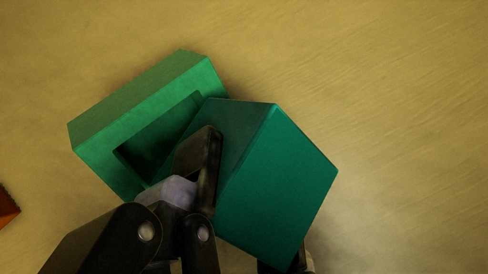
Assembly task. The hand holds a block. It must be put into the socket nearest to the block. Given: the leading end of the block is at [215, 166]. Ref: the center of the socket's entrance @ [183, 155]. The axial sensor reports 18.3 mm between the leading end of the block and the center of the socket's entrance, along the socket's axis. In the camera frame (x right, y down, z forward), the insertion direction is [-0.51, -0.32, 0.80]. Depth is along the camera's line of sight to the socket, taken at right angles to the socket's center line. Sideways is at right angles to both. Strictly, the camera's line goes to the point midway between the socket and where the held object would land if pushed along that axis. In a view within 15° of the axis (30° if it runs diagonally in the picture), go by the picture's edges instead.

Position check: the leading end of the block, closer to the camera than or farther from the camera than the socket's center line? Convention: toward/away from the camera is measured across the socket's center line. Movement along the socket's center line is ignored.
farther
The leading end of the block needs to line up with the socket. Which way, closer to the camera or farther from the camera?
closer
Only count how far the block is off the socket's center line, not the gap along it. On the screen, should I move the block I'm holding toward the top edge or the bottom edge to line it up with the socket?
bottom
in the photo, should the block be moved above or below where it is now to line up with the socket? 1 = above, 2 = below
2
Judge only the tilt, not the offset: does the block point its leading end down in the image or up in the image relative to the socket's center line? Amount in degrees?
10° down
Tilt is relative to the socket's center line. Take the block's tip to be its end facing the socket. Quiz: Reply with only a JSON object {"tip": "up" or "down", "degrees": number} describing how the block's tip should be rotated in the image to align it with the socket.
{"tip": "up", "degrees": 10}
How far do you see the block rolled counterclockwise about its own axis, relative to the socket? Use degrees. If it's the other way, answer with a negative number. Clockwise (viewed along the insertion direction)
16
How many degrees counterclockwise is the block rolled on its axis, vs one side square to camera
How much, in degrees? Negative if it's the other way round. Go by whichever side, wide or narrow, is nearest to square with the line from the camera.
-10
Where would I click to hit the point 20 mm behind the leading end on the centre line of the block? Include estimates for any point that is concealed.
[238, 176]
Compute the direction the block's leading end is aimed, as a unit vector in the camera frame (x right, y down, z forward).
[-0.59, -0.15, 0.79]
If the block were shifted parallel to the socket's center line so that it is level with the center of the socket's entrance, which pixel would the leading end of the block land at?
[201, 153]
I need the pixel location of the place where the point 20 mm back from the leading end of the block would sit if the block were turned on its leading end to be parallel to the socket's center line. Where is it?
[234, 183]
